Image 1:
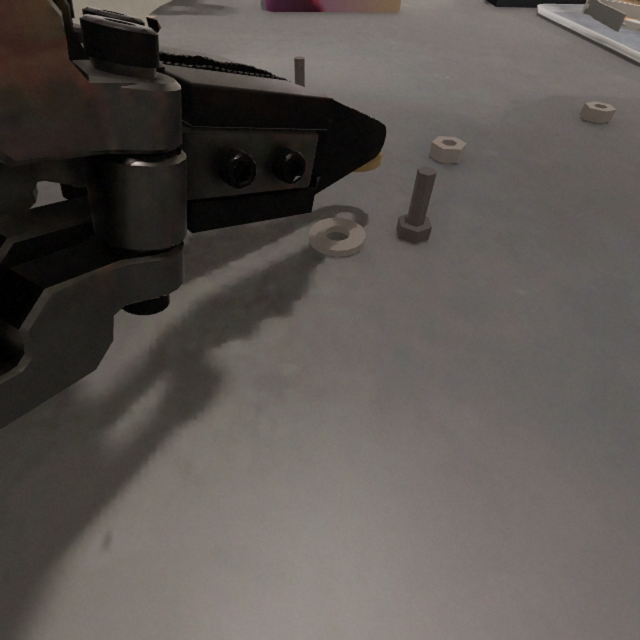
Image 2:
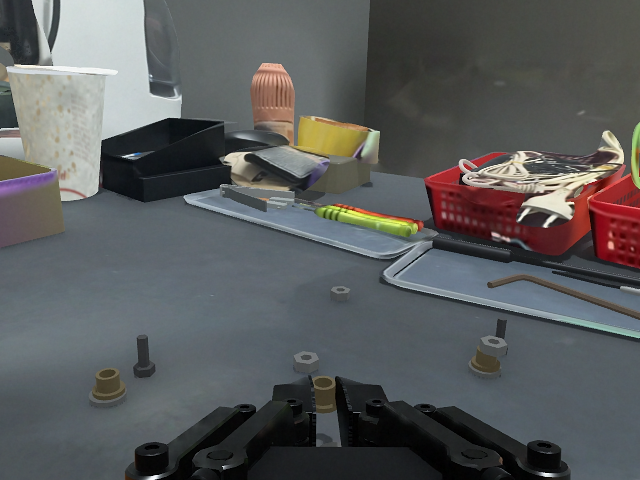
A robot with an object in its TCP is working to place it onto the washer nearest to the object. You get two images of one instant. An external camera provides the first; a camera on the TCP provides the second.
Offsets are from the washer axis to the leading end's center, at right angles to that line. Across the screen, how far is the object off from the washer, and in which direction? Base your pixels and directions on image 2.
5.7 mm to the left

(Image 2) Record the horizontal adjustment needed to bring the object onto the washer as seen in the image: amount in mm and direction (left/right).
5.7 mm right

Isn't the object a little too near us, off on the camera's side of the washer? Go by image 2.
No
